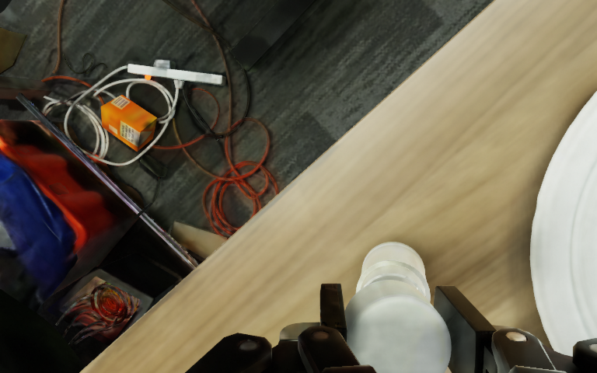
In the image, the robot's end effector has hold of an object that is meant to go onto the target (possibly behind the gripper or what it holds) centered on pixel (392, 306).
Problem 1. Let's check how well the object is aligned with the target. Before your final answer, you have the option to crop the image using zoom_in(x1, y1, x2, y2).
zoom_in(240, 133, 480, 373)
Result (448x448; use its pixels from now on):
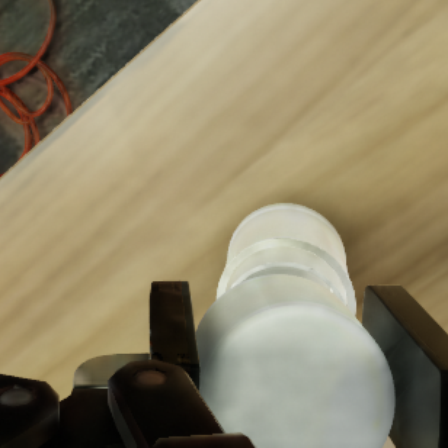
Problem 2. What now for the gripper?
Tilt the object's tail end 10.8 degrees left and 5.2 degrees away from the camera, pivoting on its leading end. Move the object 1.4 mm right and 8.5 mm away from the camera. Then guide it straight on.
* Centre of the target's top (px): [284, 324]
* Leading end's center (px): [277, 360]
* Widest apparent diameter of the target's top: 132 px
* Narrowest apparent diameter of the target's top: 121 px
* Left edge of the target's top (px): [219, 320]
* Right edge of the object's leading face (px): [365, 360]
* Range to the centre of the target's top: 20.9 cm
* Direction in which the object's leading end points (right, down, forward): [0.01, -0.05, 1.00]
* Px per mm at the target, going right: 4.4
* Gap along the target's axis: 37.4 mm
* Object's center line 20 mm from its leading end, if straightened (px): [276, 413]
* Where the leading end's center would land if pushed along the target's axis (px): [278, 288]
